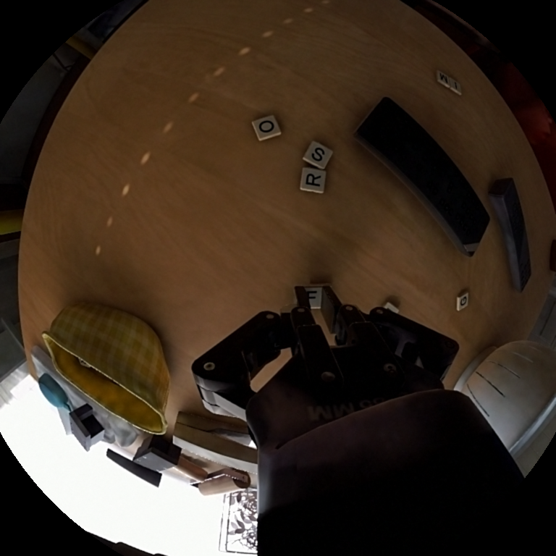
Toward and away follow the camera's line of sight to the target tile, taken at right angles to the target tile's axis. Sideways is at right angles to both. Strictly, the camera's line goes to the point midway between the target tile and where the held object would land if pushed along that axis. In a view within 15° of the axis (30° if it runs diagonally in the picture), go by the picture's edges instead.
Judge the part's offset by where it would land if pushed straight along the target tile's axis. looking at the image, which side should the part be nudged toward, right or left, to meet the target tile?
right
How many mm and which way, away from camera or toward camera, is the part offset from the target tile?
7.1 mm toward the camera.
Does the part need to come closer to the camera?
No.
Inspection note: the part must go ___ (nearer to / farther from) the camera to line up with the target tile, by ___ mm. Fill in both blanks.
Farther from, 7.1 mm
